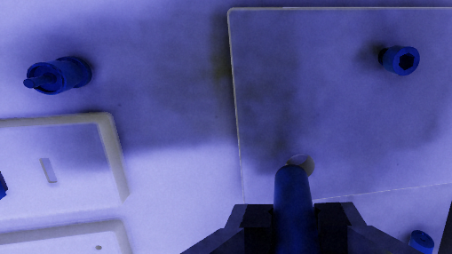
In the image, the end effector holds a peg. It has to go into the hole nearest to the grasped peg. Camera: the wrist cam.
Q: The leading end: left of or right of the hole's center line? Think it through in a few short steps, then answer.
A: Leading end at (291, 178), hole at (300, 167)
Gap along the axis ≈ 12.2 mm
Pushed straight in, it lands at (287, 163)
Its miss has a component of 10.9 px left
Scale that way ≈ 1.84 px/mm
Offset = 10.9 / 1.84 = 5.9 mm
So: left
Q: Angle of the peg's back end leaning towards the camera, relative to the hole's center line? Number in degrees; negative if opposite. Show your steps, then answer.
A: If it were straight, the peg would be seen about 40° from end-on
It's seen about 38° from end-on
Its back end leans 40 - 38 = 2° towards the camera, so its leading end points away from the camera
So: 2
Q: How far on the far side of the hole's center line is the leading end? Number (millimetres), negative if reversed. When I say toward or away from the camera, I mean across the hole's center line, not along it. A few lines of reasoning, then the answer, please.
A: Leading end at (291, 178), hole at (300, 167)
Gap along the axis ≈ 12.2 mm
Pushed straight in, it lands at (287, 163)
Its miss has a component of 7.9 px towards the camera
Scale that way ≈ 1.54 px/mm
Offset = 7.9 / 1.54 = 5.1 mm
So: -5.1
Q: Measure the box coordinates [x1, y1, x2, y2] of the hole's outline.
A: [285, 154, 314, 180]
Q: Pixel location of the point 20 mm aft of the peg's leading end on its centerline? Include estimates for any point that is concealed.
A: (293, 211)
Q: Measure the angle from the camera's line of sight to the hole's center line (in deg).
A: 38
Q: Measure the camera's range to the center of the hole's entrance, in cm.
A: 12.6 cm
